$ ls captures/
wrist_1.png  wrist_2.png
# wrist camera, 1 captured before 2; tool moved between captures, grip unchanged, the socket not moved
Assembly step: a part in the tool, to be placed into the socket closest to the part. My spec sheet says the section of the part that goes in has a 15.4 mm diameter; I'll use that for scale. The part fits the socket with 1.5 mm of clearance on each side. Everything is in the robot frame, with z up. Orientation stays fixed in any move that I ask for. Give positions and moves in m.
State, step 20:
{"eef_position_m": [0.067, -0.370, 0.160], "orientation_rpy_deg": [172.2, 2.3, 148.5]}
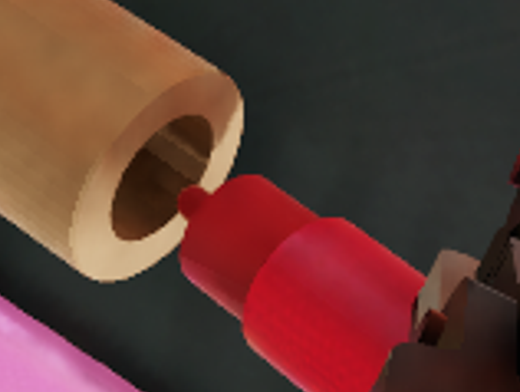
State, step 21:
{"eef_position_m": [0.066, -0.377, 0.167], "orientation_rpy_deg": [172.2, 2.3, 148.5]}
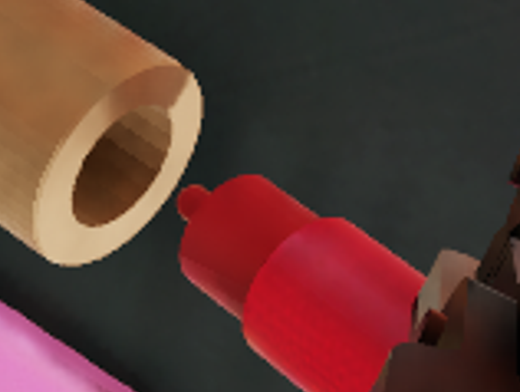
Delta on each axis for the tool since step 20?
[-0.001, -0.007, 0.007]
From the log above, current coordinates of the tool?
[0.066, -0.377, 0.167]
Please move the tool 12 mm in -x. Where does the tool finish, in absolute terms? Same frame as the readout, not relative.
[0.054, -0.377, 0.167]
